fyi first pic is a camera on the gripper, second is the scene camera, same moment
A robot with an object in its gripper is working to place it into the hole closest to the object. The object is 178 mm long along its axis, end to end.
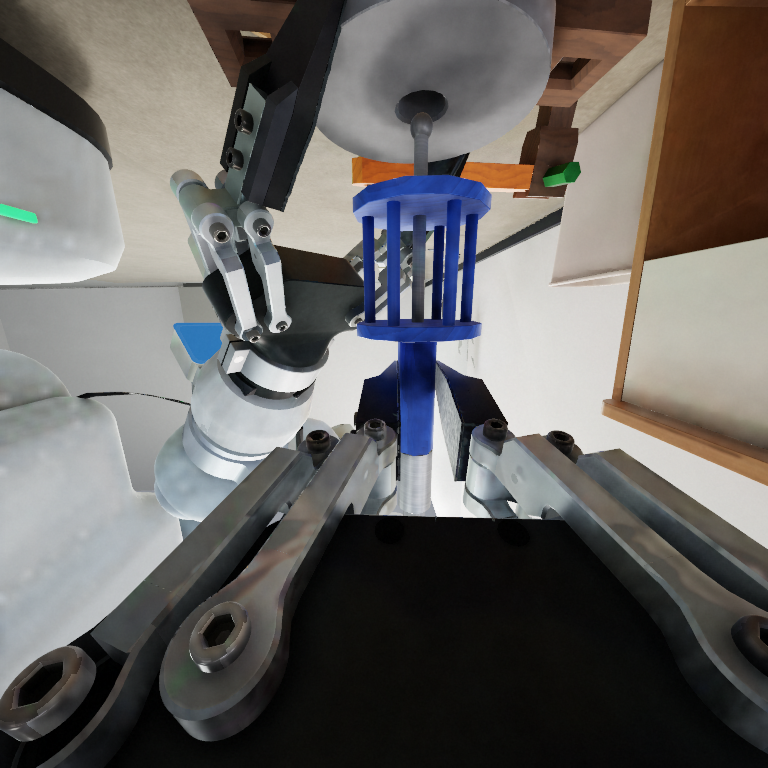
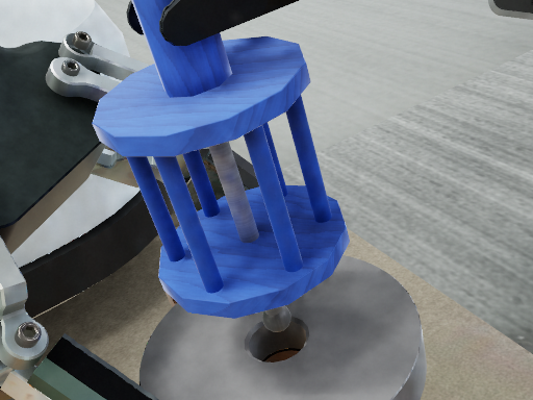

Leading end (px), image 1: (421, 113)
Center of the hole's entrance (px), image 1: (421, 108)
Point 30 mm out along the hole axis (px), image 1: (420, 203)
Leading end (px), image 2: (280, 328)
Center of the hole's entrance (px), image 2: (276, 338)
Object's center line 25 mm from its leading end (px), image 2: (256, 258)
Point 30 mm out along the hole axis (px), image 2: (252, 252)
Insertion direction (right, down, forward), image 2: [0.22, 0.84, 0.50]
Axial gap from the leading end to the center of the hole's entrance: 2.5 mm
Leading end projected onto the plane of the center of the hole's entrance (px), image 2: (282, 334)
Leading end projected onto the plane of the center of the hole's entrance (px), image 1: (421, 105)
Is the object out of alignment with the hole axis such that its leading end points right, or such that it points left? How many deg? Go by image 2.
2.2° right
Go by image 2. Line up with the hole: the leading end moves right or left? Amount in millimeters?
1.8 mm left
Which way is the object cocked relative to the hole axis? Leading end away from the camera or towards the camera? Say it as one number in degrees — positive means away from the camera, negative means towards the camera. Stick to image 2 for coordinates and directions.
+0.4
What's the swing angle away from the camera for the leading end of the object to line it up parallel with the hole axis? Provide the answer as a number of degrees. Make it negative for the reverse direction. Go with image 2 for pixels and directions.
-0.4
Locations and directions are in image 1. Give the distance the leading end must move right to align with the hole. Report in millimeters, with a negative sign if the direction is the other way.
-0.2
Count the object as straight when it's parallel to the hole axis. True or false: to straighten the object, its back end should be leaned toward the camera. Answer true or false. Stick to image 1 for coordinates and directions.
true
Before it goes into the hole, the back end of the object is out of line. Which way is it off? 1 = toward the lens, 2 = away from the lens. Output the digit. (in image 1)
2
